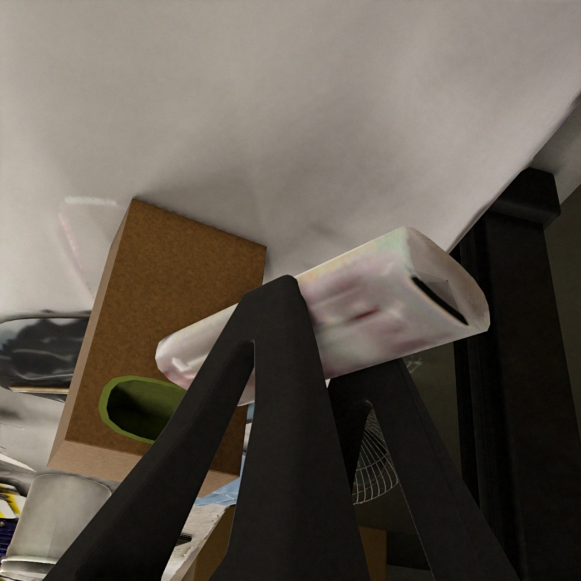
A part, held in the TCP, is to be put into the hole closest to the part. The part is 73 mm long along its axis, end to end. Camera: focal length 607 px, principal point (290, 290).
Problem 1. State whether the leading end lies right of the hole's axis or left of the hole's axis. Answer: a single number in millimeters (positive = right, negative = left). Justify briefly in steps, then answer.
Leading end at (204, 372), hole at (164, 413)
Gap along the axis ≈ 36.5 mm
Pushed straight in, it lands at (163, 413)
Its miss has a component of 1.2 px left
Scale that way ≈ 3.18 px/mm
Offset = 1.2 / 3.18 = 0.4 mm
Final answer: -0.4

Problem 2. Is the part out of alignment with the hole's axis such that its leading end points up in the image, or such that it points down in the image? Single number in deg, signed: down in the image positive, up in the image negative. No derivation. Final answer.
-2

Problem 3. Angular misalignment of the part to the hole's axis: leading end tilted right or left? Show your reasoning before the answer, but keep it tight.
Leading end at (204, 372)
50 mm back along its center line: (352, 316)
If it were straight, that would be at (292, 285)
The difference has a component of 68.3 px right
At about 4.37 px/mm, that's 68.3 / 4.37 = 15.6 mm
Its back end leans asin(15.6 / 50) = 18° that way, so its leading end points left
Final answer: left
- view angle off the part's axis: 41°
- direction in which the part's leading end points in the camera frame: [-0.71, 0.32, 0.63]
